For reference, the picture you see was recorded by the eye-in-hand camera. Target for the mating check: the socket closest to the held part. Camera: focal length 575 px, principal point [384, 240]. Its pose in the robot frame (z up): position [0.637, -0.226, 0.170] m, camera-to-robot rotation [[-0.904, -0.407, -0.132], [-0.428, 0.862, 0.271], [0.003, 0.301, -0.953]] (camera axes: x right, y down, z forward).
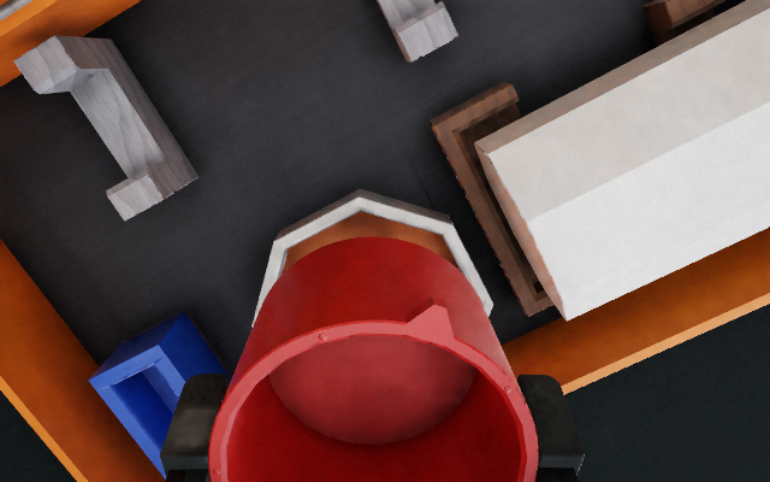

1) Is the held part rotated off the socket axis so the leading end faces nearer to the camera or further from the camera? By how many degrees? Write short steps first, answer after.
If it were straight, the held part would be seen about 28° from end-on
It's seen about 29° from end-on
Its back end leans 29 - 28 = 1° further from the camera, so its leading end points nearer to the camera
=> nearer, 1 deg
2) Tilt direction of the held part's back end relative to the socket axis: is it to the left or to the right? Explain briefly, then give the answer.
Leading end at [372, 347]
30 mm back along its center line: [373, 426]
If it were straight, that would be at [369, 423]
The difference has a component of 4.2 px to the right
At about 5.28 px/mm, that's 4.2 / 5.28 = 0.8 mm
Its back end leans asin(0.8 / 30) = 2° that way, so its leading end points to the left
=> right
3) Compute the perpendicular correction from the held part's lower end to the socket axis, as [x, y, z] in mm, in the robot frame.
[-2.1, 5.9, 0.0]
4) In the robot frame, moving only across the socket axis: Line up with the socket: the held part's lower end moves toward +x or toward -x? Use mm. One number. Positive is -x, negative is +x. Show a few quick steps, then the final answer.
Move to the right ≈ -0.4 mm, along [-0.92, -0.39, 0.00]
Move further from the camera ≈ 6.3 mm, along [-0.39, 0.92, 0.00]
x: -0.4 × -0.92 + 6.3 × -0.39 = -2.1 mm
=> 2.1
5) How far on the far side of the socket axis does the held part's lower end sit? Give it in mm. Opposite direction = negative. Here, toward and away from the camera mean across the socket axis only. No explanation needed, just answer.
-6.3
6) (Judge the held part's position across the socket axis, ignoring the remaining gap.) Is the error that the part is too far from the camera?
No
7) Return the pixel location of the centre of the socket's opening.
[372, 316]
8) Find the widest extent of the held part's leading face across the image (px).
234 px
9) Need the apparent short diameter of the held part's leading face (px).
208 px
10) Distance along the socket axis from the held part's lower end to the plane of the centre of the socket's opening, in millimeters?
30.9 mm
